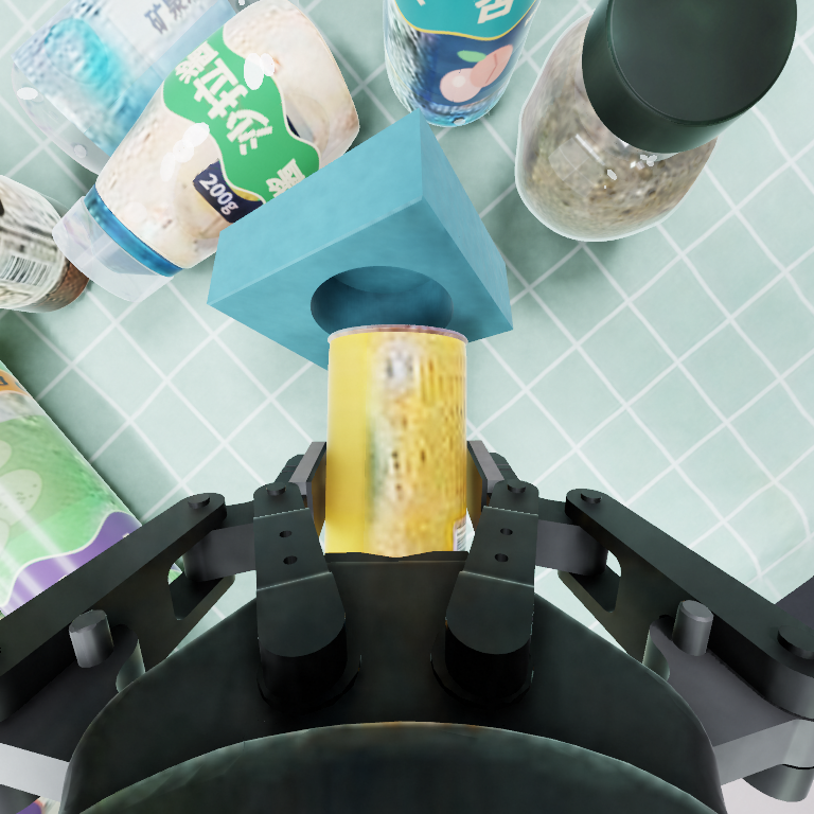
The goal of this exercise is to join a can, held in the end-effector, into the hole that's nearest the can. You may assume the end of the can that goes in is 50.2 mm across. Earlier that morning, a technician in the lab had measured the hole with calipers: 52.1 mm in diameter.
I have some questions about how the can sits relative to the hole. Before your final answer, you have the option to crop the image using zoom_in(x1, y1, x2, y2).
zoom_in(160, 170, 550, 560)
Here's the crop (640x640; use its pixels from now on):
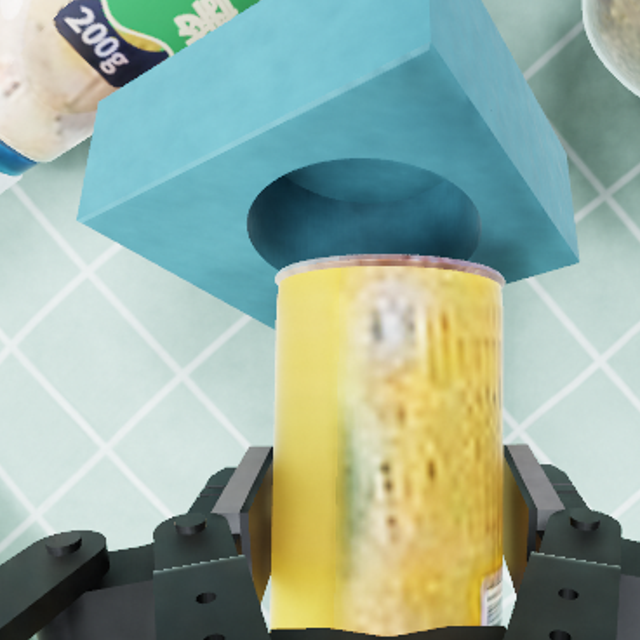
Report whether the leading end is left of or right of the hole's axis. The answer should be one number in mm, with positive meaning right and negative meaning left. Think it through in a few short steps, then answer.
Leading end at (390,279), hole at (365,236)
Gap along the axis ≈ 10.2 mm
Pushed straight in, it lands at (390,240)
Its miss has a component of 24.8 px right
Scale that way ≈ 4.43 px/mm
Offset = 24.8 / 4.43 = 5.6 mm
=> 5.6
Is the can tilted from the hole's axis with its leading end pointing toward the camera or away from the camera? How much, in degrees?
19° toward
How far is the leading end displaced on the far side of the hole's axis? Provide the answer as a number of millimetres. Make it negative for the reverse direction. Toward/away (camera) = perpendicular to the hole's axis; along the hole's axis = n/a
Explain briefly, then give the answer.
Leading end at (390,279), hole at (365,236)
Gap along the axis ≈ 10.2 mm
Pushed straight in, it lands at (390,240)
Its miss has a component of 3.3 px away from the camera
Scale that way ≈ 2.51 px/mm
Offset = 3.3 / 2.51 = 1.3 mm
=> 1.3
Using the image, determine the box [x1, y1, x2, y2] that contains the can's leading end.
[275, 253, 504, 298]
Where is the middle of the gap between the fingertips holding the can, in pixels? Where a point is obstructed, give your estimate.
(389,490)
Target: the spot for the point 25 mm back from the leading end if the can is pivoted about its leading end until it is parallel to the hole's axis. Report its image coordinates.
(391,384)
